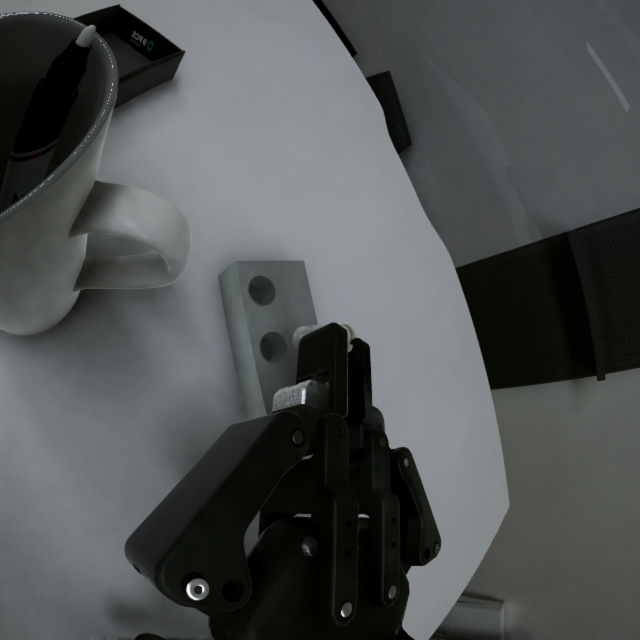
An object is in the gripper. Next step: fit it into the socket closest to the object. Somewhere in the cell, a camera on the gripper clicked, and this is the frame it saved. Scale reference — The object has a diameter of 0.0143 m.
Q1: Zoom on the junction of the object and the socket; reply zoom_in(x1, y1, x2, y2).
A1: zoom_in(240, 300, 350, 410)
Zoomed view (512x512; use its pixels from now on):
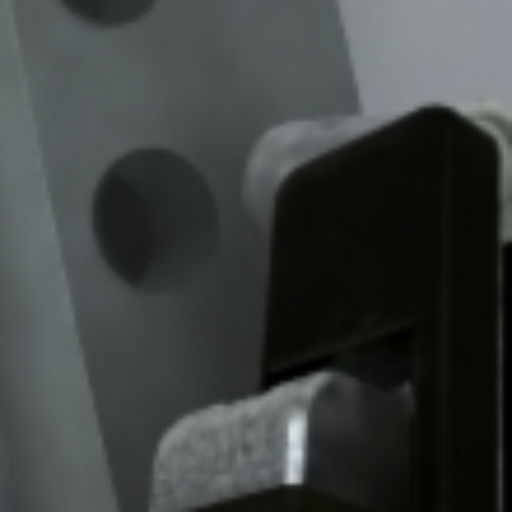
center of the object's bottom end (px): (296, 191)
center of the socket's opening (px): (157, 220)
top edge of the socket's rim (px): (139, 148)
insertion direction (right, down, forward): [-0.62, 0.20, 0.76]
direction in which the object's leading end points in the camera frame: [-0.68, 0.11, 0.73]
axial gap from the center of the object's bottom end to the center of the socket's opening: 35.8 mm
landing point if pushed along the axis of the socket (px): (127, 233)
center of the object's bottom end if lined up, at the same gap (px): (328, 176)
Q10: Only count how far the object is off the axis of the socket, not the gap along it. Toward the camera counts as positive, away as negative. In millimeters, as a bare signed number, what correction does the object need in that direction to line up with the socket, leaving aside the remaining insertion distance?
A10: -4.6
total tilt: 6 deg
